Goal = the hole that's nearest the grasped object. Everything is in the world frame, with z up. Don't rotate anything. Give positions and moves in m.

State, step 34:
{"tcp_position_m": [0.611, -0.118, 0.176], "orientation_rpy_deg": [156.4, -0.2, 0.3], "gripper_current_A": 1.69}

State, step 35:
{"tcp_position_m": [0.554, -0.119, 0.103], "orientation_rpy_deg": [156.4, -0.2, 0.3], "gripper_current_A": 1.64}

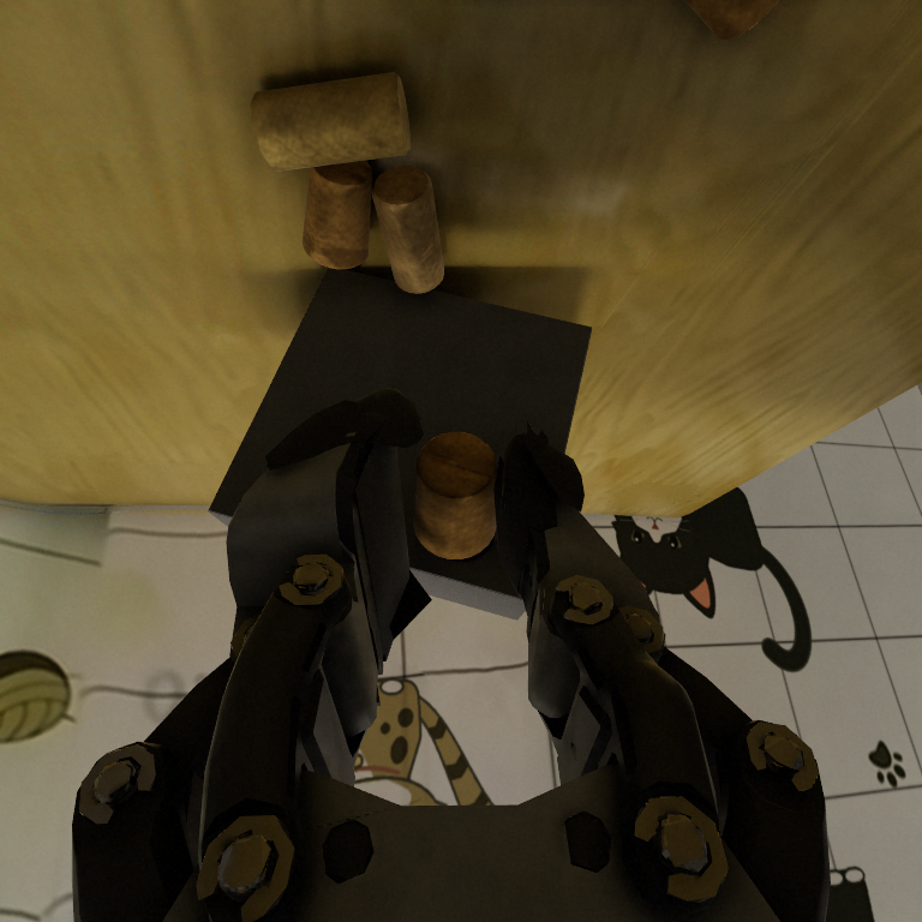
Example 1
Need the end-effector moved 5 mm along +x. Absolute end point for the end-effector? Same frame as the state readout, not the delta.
[0.559, -0.119, 0.103]
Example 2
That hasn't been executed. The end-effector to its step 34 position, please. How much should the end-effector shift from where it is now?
[0.057, 0.001, 0.073]
